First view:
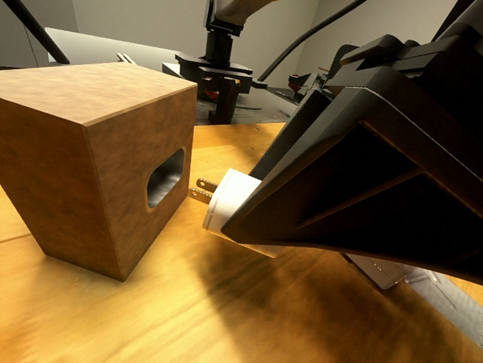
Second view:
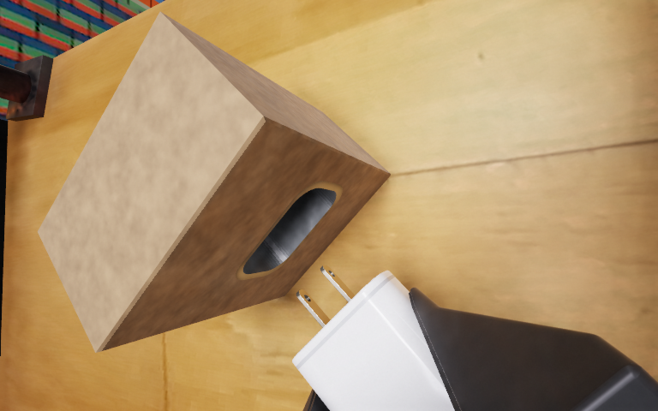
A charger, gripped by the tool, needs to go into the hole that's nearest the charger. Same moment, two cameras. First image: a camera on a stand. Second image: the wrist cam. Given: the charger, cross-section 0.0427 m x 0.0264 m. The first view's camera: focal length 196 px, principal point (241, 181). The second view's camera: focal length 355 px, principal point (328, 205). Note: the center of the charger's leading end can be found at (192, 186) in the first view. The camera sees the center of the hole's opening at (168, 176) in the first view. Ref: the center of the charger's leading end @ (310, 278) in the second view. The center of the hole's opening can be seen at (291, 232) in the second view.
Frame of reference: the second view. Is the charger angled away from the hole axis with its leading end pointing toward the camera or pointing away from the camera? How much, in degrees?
toward, 4 degrees
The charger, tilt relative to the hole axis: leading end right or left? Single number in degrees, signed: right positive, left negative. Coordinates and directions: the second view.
-1
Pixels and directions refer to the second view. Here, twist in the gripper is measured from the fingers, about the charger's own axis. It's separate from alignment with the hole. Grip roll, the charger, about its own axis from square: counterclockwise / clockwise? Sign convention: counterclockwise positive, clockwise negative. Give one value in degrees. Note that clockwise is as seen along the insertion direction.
1
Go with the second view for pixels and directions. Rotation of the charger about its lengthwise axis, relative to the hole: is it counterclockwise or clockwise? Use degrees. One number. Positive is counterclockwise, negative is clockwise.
-7
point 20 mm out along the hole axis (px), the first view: (197, 186)
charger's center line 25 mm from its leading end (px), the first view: (230, 201)
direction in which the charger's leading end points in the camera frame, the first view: [-0.93, -0.37, 0.01]
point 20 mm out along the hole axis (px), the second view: (325, 272)
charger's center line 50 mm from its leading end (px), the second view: (414, 398)
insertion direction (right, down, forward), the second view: [-0.64, -0.67, 0.37]
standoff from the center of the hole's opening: 18 mm
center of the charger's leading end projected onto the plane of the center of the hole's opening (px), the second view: (280, 241)
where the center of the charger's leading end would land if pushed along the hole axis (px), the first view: (164, 176)
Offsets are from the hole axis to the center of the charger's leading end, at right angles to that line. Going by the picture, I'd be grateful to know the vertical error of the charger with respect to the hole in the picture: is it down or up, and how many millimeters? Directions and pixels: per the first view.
Down, 1 mm
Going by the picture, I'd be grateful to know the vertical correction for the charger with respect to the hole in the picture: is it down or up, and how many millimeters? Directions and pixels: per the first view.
Up, 1 mm
